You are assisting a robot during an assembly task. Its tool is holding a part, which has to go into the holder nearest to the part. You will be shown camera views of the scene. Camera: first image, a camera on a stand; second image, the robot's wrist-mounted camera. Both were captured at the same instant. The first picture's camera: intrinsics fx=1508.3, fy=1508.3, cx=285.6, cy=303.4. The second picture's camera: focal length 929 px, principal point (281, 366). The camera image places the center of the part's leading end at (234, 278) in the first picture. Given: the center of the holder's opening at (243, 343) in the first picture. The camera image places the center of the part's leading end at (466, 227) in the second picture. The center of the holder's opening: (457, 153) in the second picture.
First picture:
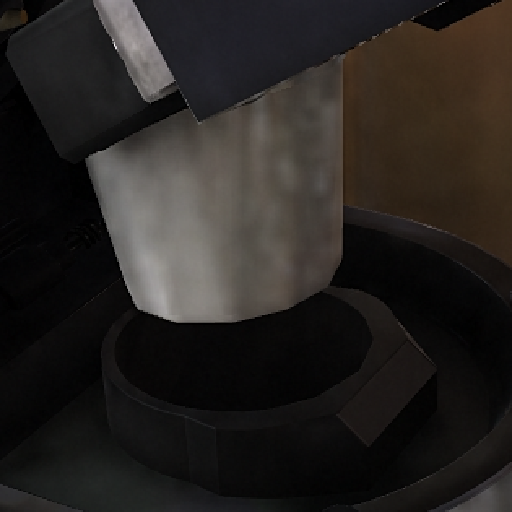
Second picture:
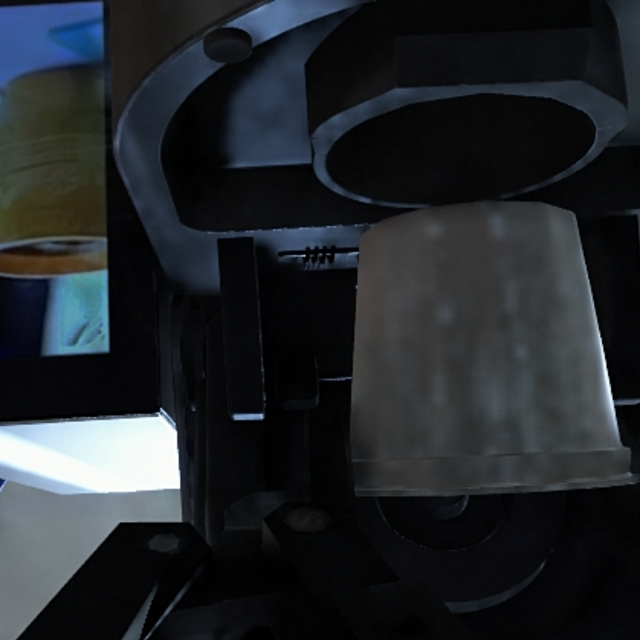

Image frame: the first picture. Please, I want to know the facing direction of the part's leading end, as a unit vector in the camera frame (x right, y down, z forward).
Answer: [0.13, 0.89, 0.44]
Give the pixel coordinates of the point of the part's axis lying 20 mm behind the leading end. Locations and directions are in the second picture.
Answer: (474, 342)
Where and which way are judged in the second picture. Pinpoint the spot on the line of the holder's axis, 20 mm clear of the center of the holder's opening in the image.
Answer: (469, 263)
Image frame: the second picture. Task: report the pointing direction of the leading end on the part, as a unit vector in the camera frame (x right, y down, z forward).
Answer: [-0.05, -0.99, 0.09]
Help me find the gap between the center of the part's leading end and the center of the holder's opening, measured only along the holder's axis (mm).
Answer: 13.3
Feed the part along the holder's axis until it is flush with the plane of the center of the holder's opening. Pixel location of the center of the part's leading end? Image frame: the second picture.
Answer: (459, 155)
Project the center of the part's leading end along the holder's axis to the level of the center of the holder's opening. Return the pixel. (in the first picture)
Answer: (238, 343)
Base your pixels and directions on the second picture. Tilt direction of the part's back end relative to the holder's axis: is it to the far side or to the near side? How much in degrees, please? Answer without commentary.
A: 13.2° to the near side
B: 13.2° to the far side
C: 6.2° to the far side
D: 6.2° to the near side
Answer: C
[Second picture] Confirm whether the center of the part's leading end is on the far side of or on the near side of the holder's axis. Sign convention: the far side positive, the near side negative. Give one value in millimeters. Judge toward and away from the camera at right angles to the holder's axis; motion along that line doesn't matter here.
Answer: 0.9
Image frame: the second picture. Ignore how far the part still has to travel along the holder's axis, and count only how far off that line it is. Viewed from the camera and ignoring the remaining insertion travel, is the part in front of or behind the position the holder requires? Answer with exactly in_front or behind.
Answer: behind
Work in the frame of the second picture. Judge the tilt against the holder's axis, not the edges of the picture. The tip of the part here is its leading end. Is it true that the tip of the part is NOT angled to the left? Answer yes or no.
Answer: yes
